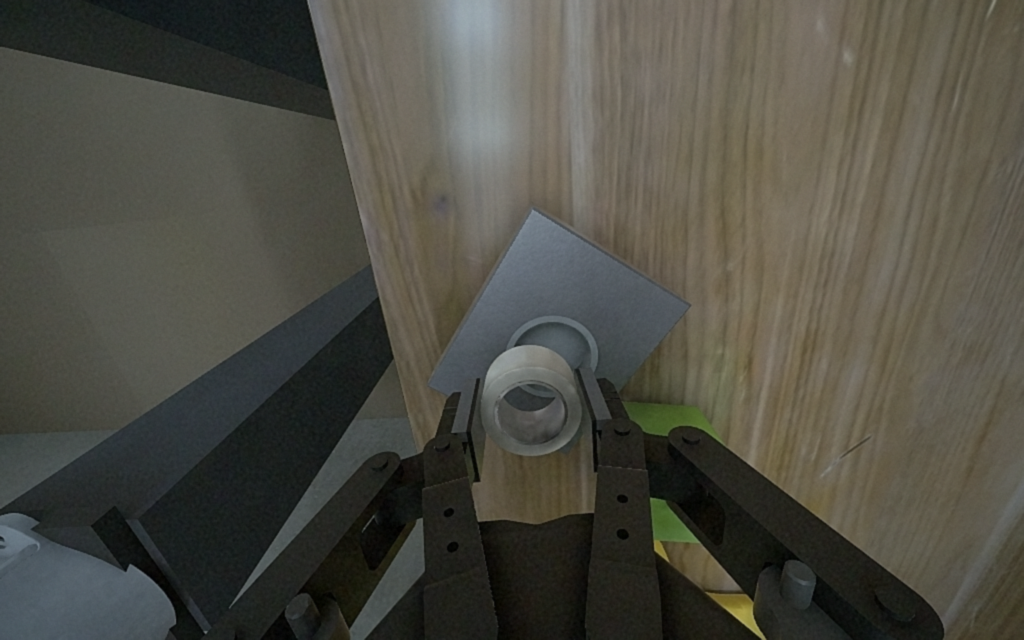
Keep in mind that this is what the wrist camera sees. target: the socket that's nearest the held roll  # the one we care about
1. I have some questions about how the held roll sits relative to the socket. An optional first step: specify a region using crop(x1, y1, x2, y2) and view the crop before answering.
crop(410, 270, 640, 500)
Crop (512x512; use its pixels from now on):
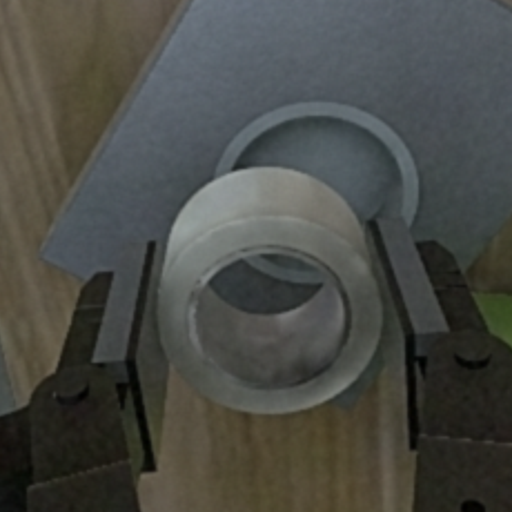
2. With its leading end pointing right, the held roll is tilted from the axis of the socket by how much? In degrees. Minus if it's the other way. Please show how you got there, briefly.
Leading end at [266, 257]
20 mm back along its center line: [268, 311]
If it were straight, that would be at [267, 319]
The difference has a component of 1.7 px right
At about 5.62 px/mm, that's 1.7 / 5.62 = 0.3 mm
Its rear end leans asin(0.3 / 20) = 1° that way, so its leading end points left
Answer: -1
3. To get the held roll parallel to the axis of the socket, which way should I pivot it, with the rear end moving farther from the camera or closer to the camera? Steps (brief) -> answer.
If it were straight, the held roll would be seen about 33° from end-on
It's seen about 28° from end-on
Its rear end leans 33 - 28 = 5° closer to the camera, so its leading end points farther from the camera
Answer: Farther
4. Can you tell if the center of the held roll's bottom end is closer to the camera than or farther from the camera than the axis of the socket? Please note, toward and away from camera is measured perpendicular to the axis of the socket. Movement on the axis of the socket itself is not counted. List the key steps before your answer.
Leading end at [266, 257], socket at [314, 197]
Gap along the axis ≈ 28.0 mm
Pushed straight in, it lands at [264, 191]
Its miss has a component of 10.0 px closer to the camera
Scale that way ≈ 3.82 px/mm
Offset = 10.0 / 3.82 = 2.6 mm
Answer: Closer
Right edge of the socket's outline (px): [404, 189]
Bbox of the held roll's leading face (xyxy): [167, 165, 365, 343]
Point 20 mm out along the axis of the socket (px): [321, 243]
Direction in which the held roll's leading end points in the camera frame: [0.02, -0.31, 0.95]
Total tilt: 5°
